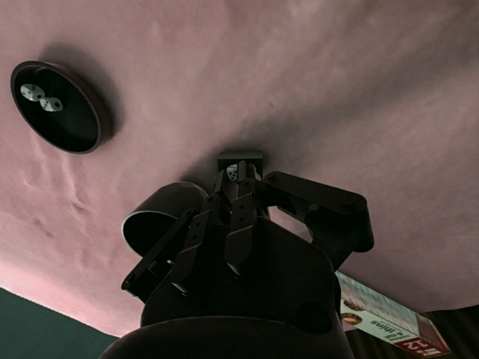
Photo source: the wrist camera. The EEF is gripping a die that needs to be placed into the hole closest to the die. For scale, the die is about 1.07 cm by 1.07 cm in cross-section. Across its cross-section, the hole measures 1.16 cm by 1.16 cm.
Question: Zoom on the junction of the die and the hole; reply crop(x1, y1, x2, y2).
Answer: crop(160, 110, 260, 210)
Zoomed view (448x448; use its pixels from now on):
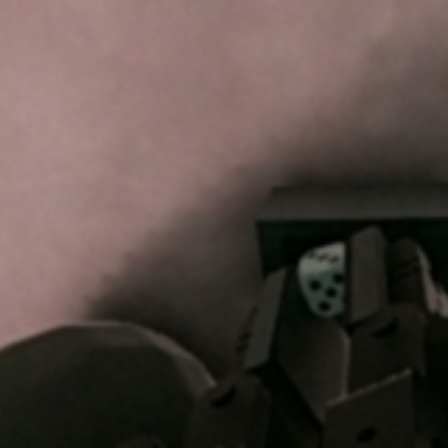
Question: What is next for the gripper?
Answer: Swing the die's rear end 6° to the left, pivoting on its leading end. Turn it 15° clockwise, as seen from its rear end. Move the die 3.4 mm to the left and 2.8 mm further from the camera. Then guide it straight in.
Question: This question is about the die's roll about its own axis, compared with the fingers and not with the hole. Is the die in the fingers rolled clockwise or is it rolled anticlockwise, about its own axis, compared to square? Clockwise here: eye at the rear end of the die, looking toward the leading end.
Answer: Clockwise
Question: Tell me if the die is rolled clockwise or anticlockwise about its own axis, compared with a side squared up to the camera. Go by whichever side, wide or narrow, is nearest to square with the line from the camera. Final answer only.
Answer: Anticlockwise
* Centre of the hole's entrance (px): (316, 264)
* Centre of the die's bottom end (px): (332, 267)
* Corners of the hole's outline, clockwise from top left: (287, 240), (341, 239), (345, 287), (293, 288)
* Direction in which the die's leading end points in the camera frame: [0.01, -0.52, 0.85]
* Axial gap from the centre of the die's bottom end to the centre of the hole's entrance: 3.9 mm
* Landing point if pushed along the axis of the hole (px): (335, 258)
